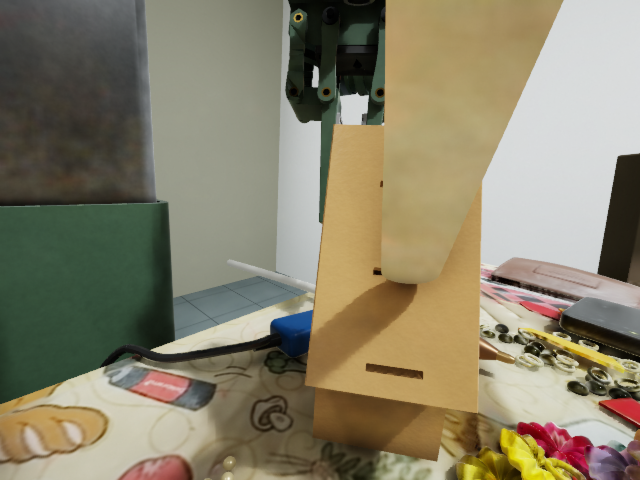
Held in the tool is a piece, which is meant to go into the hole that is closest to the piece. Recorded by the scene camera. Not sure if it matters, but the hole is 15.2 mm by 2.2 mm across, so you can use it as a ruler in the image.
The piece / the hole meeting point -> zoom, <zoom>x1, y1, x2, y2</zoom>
<zoom>310, 140, 540, 370</zoom>
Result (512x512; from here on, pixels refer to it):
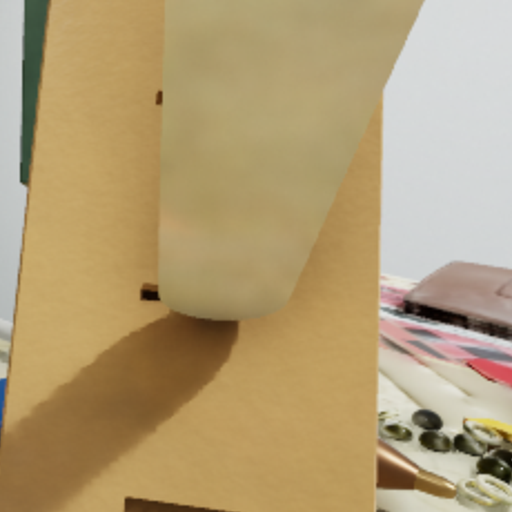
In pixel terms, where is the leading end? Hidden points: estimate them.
x=217, y=314
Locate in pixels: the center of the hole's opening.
x=201, y=297
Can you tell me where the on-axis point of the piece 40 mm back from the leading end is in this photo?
x=259, y=118
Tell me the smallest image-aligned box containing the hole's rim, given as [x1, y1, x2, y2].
[140, 282, 263, 311]
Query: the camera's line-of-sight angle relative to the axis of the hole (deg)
8 degrees
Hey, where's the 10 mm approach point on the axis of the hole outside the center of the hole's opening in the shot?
x=212, y=291
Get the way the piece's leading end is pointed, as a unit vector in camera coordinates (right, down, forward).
[0.18, 0.49, 0.86]
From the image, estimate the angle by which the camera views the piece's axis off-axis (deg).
22 degrees
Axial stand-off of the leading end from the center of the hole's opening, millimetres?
Can't tell exactly when looking along the axis: about 0 to 7 mm. A side view would settle it.
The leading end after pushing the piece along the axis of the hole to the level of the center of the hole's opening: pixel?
x=216, y=314
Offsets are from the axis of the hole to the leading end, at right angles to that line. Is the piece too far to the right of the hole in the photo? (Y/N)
Y
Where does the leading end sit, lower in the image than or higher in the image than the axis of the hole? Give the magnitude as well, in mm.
lower, 2.2 mm
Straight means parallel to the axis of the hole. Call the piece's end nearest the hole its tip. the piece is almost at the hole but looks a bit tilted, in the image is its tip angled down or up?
its tip is angled down.
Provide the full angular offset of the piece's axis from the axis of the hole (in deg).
19 degrees
